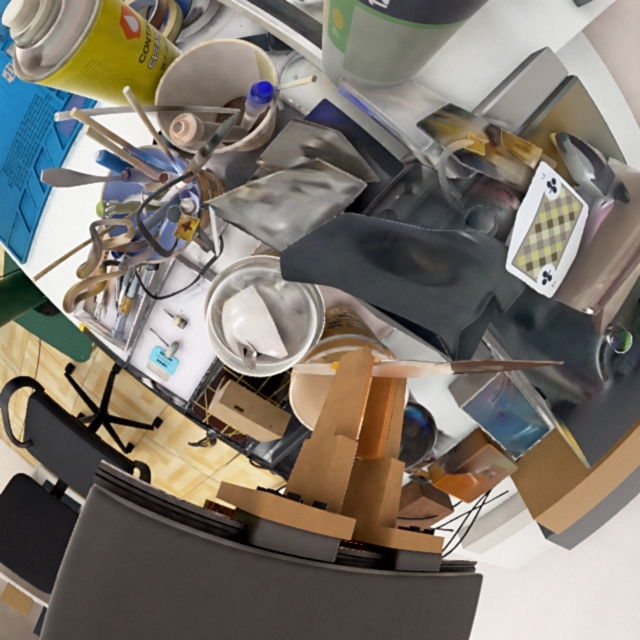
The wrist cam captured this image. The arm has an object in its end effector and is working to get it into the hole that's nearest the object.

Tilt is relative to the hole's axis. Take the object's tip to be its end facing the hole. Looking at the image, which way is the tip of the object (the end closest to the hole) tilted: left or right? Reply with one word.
right
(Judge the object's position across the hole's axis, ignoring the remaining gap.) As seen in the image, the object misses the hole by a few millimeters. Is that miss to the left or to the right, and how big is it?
To the left, 1.5 mm
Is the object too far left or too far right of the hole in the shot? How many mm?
Left, 1.5 mm
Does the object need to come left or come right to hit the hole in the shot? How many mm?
Right, 1.5 mm
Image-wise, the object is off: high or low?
High
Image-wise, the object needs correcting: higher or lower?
Lower
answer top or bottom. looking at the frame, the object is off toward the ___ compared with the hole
top
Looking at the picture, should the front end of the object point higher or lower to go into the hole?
lower
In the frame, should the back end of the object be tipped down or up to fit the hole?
up
